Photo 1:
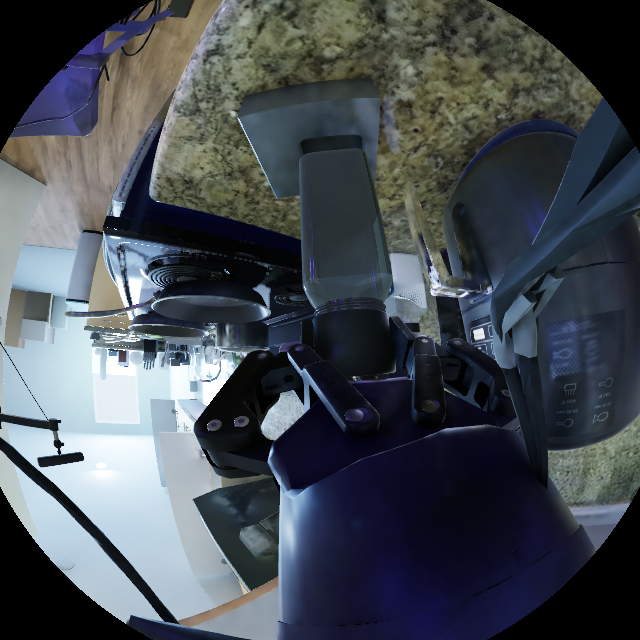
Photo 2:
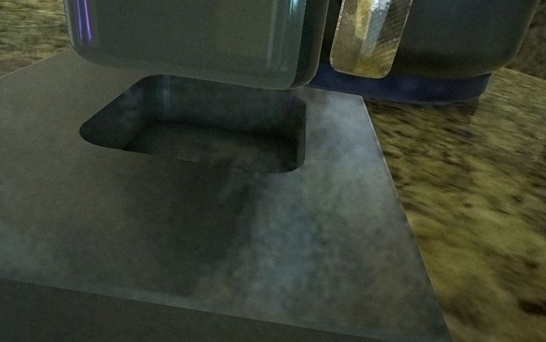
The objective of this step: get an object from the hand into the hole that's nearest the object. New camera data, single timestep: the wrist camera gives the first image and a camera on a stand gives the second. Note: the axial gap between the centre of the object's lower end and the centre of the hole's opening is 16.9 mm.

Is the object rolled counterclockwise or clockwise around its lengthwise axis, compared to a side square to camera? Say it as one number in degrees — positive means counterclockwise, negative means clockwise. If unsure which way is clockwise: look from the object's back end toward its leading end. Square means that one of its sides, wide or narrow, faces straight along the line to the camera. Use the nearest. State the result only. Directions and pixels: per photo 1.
-2
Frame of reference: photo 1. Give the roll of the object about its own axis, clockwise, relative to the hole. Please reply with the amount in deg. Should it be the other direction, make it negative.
+1
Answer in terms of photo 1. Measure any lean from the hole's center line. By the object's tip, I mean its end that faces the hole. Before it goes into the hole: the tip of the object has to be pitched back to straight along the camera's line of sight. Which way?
Toward the lens
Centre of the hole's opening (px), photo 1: (333, 158)
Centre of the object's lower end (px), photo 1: (334, 171)
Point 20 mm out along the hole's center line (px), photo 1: (334, 173)
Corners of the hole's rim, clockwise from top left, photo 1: (295, 140), (365, 133), (364, 176), (307, 181)
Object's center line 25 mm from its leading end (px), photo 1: (337, 190)
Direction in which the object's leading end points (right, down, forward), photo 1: [-0.06, -0.98, 0.21]
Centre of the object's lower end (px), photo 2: (214, 57)
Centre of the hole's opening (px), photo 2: (211, 112)
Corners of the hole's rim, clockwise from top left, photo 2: (61, 140), (151, 70), (306, 95), (305, 179)
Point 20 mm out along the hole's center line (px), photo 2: (215, 45)
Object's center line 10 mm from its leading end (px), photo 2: (216, 19)
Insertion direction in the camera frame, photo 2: [-0.14, 0.85, 0.51]
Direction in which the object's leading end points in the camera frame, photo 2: [-0.11, 0.87, 0.48]
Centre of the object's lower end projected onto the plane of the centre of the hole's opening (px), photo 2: (211, 113)
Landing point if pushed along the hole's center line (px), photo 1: (333, 159)
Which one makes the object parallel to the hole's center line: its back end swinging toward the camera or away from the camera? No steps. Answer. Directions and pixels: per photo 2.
Toward
